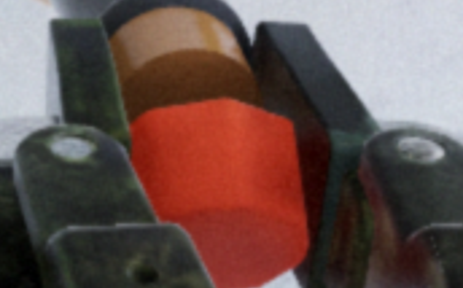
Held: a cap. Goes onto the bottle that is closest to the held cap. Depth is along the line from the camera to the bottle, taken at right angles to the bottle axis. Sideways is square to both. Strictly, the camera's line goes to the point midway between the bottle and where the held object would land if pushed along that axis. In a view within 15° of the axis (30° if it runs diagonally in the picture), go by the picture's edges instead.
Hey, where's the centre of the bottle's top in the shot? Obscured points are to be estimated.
[186, 117]
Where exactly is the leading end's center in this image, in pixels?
[199, 154]
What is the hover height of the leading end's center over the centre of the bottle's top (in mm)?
8
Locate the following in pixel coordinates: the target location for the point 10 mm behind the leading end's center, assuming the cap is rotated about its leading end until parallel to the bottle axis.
[216, 199]
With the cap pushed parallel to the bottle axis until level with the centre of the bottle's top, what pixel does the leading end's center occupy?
[186, 120]
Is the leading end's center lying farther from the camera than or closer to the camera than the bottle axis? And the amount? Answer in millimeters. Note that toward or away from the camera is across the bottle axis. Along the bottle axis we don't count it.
0 mm
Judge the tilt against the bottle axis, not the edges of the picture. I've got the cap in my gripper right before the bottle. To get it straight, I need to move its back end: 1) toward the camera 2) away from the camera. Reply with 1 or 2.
1
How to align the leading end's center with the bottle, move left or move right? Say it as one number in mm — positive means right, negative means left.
0
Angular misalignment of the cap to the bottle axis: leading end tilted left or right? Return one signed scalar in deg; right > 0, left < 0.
+11
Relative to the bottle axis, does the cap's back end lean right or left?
Left
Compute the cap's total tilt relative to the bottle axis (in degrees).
26
